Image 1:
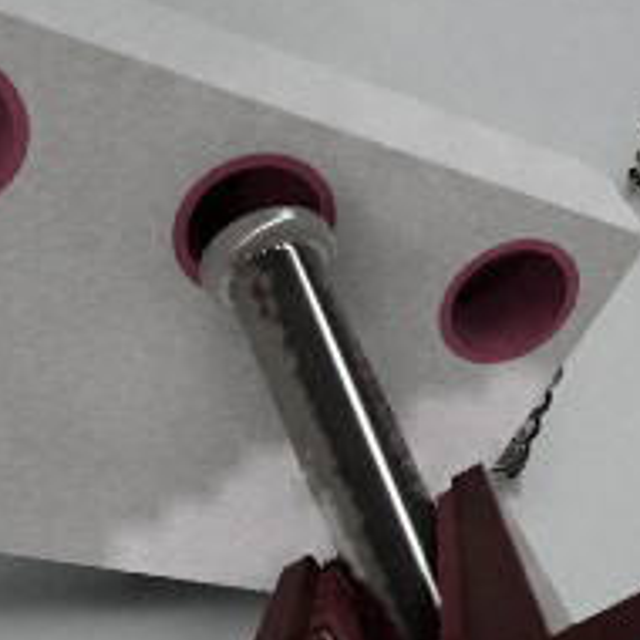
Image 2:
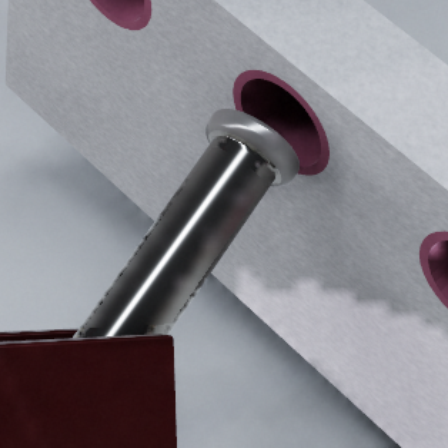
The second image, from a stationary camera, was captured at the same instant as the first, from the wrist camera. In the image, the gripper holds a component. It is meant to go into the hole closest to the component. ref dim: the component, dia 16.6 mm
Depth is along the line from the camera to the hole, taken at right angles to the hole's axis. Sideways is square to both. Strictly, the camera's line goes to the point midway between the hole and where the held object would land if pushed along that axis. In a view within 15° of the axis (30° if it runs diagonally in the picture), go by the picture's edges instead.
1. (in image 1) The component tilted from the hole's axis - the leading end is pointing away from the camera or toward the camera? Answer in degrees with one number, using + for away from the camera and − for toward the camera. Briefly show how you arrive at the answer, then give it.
If it were straight, the component would be seen about 37° from end-on
It's seen about 54° from end-on
Its rear end leans 54 - 37 = 17° away from the camera, so its leading end points toward the camera
Answer: -17
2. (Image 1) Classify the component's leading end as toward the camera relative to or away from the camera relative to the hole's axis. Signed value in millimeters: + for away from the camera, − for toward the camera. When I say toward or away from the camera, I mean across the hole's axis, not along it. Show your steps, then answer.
Image 1: leading end at (263, 251), hole at (255, 228)
Image 2: leading end at (257, 139), hole at (280, 123)
Let g be the gap along the axis, d the offset away from image 1's camera, and s the offset to the right in image 1
s ≈ -0.3 mm
In image 1 it looks 2.8 mm out along the axis: 0.59 g + 0.81 d = 2.8
In image 2 it looks 4.4 mm out along the axis: 0.86 g + 0.21 d - 0.47 s = 4.4
Solving: g = 5.0 mm, d = -0.2 mm
Answer: -0.2
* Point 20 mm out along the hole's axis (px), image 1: (301, 325)
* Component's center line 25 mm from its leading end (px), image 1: (336, 418)
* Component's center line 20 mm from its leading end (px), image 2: (190, 236)
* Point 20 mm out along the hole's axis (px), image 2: (196, 192)
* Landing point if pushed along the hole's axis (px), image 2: (278, 122)
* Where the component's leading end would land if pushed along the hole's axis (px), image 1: (252, 228)
